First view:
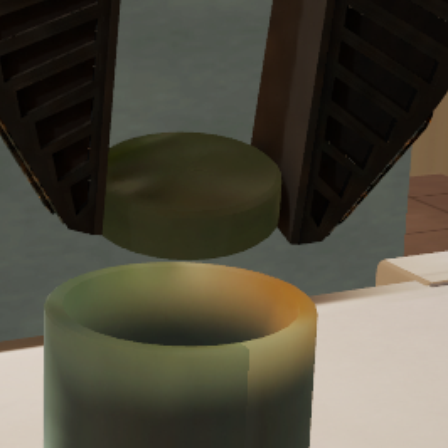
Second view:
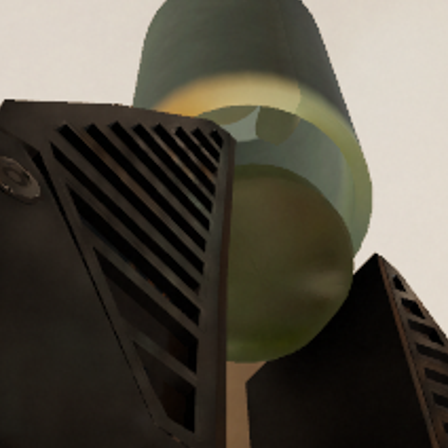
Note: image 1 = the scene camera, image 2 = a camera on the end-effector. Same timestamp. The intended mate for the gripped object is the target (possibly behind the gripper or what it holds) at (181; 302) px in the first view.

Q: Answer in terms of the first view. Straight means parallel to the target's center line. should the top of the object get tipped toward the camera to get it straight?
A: no

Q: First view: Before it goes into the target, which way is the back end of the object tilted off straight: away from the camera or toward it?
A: The back end is tilted 12.2° toward the camera.

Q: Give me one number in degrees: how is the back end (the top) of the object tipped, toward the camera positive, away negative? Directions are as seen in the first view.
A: +12.2°
